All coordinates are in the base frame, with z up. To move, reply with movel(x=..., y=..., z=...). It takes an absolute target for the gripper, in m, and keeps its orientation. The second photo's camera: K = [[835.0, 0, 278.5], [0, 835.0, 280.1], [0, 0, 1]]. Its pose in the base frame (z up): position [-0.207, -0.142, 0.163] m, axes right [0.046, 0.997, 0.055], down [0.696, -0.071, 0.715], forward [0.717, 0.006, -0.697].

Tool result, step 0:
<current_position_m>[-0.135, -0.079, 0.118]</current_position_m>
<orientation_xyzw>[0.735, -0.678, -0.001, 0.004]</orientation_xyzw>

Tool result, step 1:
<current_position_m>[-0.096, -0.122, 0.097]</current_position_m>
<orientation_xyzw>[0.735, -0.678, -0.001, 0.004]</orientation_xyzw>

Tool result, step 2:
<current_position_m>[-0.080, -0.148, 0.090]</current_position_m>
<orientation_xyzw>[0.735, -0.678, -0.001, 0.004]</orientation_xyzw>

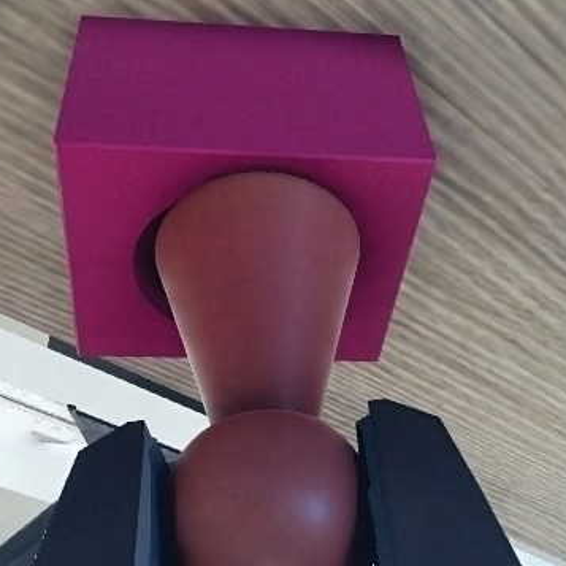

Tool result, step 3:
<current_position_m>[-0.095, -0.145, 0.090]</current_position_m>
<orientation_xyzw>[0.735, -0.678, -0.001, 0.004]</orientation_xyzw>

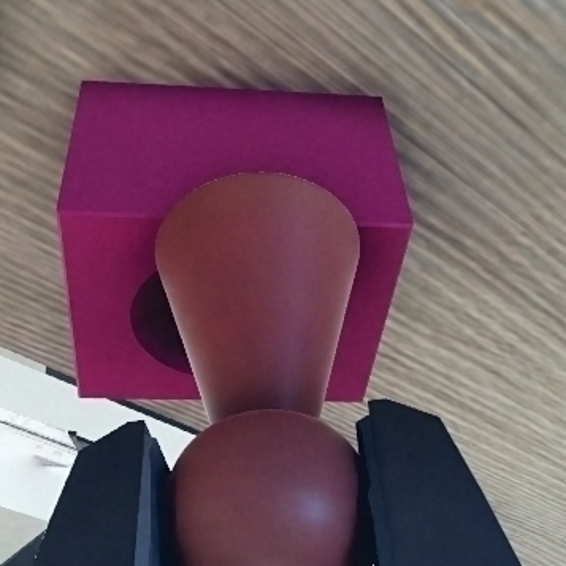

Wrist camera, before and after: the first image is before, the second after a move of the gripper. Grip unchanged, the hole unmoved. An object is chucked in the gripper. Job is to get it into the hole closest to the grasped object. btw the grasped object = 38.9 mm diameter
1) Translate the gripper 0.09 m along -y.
movel(x=-0.095, y=-0.235, z=0.090)

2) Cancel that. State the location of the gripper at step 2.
[-0.080, -0.148, 0.090]

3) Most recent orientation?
[0.735, -0.678, -0.001, 0.004]
